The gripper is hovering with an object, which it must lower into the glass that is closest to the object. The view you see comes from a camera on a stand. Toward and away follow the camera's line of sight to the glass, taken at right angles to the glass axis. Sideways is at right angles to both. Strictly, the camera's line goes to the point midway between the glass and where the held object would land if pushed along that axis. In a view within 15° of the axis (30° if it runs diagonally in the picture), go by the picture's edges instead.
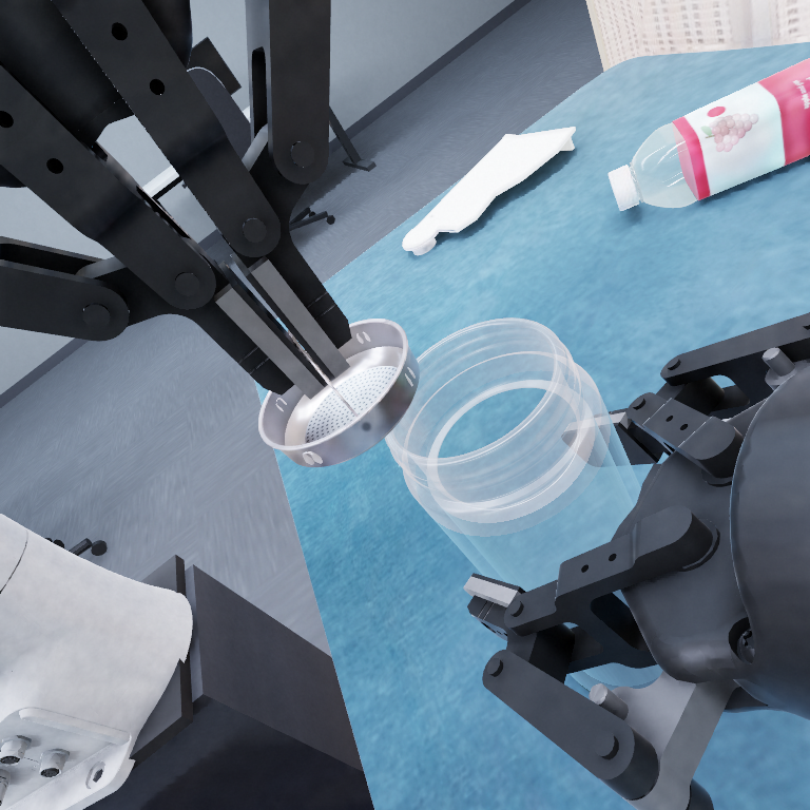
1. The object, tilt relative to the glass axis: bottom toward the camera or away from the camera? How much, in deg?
away, 1°
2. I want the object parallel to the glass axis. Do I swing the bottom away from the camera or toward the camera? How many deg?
toward, 1°
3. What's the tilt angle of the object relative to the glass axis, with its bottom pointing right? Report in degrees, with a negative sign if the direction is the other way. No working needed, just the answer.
0
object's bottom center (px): (356, 411)
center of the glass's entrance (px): (466, 384)
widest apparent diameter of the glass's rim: 181 px
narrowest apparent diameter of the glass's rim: 108 px
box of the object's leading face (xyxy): [300, 361, 417, 468]
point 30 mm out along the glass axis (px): (419, 312)
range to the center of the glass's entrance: 16.8 cm
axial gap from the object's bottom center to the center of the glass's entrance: 13 mm
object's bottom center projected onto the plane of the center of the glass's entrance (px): (379, 437)
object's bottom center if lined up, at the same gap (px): (447, 355)
